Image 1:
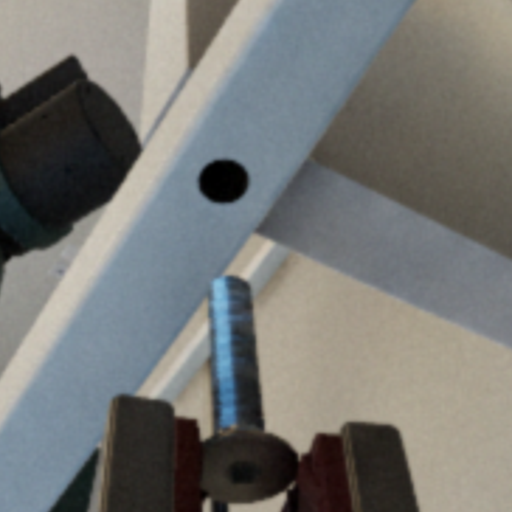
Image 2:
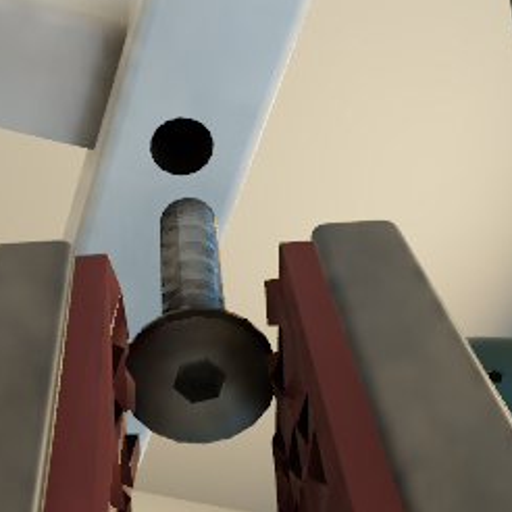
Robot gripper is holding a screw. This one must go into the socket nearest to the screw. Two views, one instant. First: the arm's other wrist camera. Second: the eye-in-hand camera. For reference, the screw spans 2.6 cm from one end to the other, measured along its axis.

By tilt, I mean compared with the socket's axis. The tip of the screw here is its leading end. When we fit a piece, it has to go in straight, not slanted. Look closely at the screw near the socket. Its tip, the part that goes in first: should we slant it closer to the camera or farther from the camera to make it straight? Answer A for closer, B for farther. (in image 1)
B
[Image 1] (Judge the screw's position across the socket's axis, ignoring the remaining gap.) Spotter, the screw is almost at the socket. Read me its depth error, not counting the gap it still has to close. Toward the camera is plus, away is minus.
-3 mm
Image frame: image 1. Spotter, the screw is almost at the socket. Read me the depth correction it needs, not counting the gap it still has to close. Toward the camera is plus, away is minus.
+3 mm
